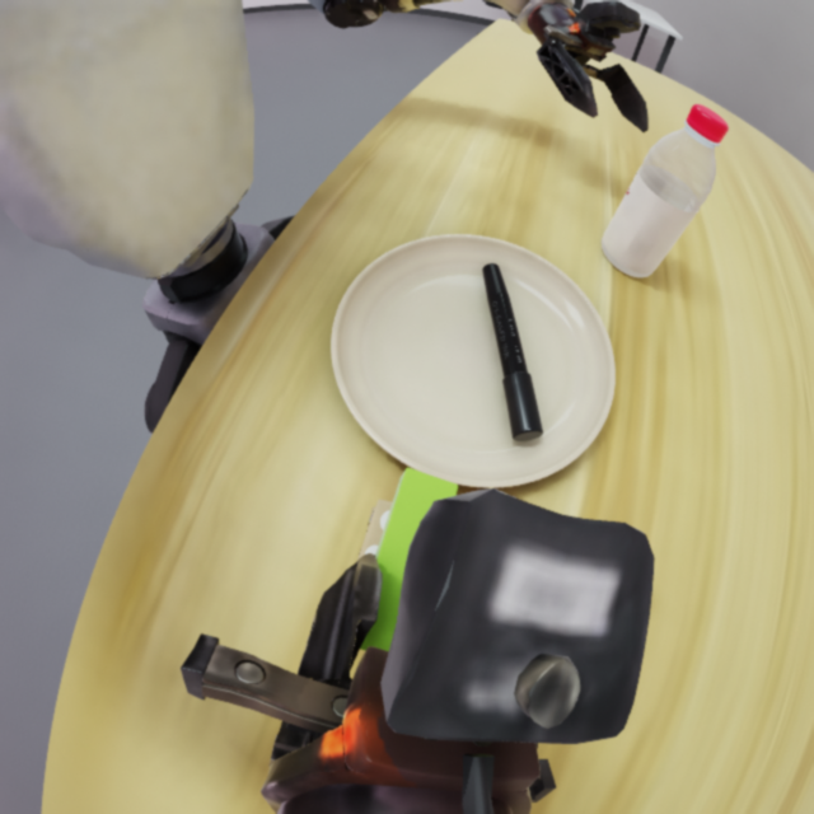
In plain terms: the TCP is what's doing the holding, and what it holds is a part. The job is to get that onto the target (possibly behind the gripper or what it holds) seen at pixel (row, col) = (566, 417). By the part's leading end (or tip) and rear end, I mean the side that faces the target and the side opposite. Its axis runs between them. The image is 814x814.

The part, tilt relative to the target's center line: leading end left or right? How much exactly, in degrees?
Left, 9 deg

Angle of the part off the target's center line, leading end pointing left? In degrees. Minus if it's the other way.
9

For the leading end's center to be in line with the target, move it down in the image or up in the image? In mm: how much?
Down, 0.9 mm

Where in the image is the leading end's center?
[401, 565]

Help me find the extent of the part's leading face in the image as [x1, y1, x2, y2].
[346, 475, 449, 657]

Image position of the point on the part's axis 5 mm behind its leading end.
[403, 564]

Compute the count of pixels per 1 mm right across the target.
2.2

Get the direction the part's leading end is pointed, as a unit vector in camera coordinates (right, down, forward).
[-0.20, 0.44, 0.88]

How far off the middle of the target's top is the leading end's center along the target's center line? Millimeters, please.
Can't tell exactly from nearly end-on: about 17 to 37 mm. A look from the side would settle it.

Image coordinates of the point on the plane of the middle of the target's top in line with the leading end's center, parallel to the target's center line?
[400, 565]
